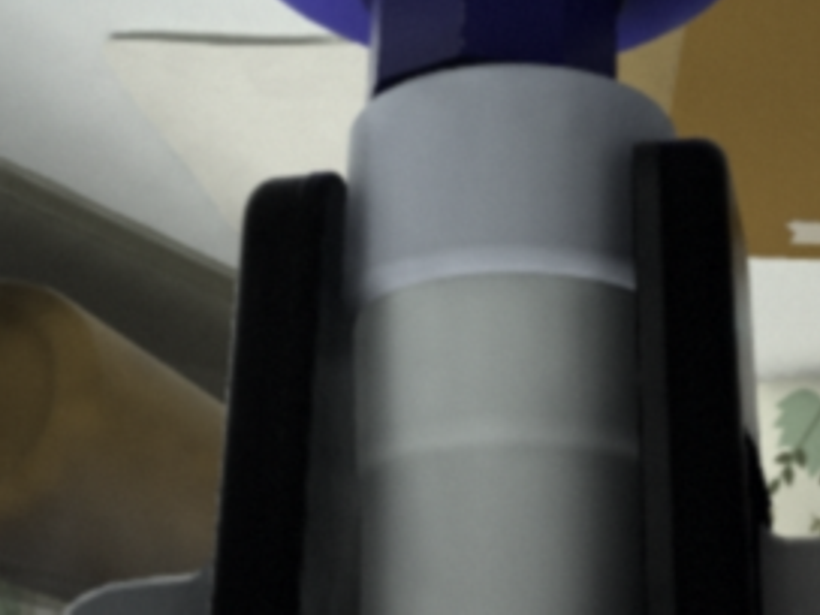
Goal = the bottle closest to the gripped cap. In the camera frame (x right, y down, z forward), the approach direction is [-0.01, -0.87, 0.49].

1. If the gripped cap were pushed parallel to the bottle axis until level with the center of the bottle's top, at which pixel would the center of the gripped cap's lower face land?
[514, 114]
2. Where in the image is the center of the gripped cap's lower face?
[514, 137]
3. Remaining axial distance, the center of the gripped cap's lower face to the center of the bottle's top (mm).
1.9 mm
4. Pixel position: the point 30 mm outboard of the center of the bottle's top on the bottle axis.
[478, 506]
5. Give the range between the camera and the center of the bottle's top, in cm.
13.5 cm
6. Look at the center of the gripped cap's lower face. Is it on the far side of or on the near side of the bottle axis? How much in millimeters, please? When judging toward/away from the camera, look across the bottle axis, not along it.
Near side, 0.4 mm
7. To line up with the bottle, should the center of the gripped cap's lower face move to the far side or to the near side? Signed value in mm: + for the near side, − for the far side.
-0.4
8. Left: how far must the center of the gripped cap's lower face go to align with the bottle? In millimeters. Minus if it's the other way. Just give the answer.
1.9
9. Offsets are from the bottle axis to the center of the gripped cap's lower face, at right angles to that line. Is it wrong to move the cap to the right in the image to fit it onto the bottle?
Yes
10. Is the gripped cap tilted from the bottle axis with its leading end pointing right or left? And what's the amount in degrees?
Left, 1 degree
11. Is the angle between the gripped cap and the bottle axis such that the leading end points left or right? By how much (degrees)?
Left, 1 degree
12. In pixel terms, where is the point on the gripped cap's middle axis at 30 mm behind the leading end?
[511, 534]
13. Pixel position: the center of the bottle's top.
[490, 116]
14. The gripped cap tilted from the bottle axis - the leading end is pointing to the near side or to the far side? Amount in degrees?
Near side, 1 degree
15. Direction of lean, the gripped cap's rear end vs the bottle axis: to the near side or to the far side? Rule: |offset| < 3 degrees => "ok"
ok
